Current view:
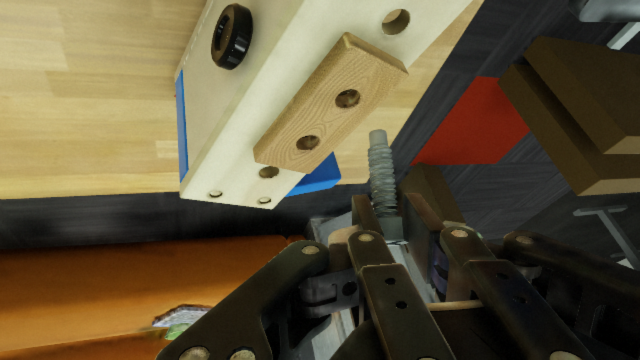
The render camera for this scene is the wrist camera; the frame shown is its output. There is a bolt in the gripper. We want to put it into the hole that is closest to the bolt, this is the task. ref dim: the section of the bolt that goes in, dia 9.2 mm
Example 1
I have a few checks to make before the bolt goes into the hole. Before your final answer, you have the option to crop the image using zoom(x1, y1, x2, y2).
zoom(310, 40, 460, 190)
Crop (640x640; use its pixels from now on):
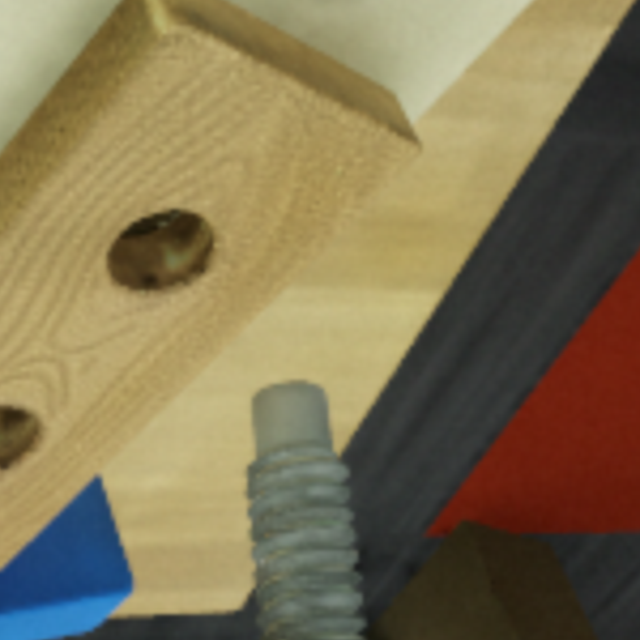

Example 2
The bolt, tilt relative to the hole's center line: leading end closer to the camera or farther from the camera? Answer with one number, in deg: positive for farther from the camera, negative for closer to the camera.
-11

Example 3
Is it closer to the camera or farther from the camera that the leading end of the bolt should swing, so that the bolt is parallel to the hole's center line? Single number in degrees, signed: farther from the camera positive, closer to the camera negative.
+11

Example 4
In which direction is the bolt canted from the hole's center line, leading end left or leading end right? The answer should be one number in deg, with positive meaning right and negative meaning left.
+15

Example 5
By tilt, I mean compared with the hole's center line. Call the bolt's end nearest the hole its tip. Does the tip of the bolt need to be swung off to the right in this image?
No.
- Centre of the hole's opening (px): [162, 254]
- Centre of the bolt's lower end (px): [288, 395]
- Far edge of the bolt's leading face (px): [295, 409]
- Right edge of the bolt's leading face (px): [326, 389]
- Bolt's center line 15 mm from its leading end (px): [300, 522]
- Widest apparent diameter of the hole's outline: 111 px
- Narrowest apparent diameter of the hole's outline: 74 px
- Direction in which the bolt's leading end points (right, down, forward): [-0.05, -0.95, 0.30]
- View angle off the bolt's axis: 66°
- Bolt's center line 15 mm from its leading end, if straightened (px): [332, 502]
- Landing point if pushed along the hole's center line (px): [222, 235]
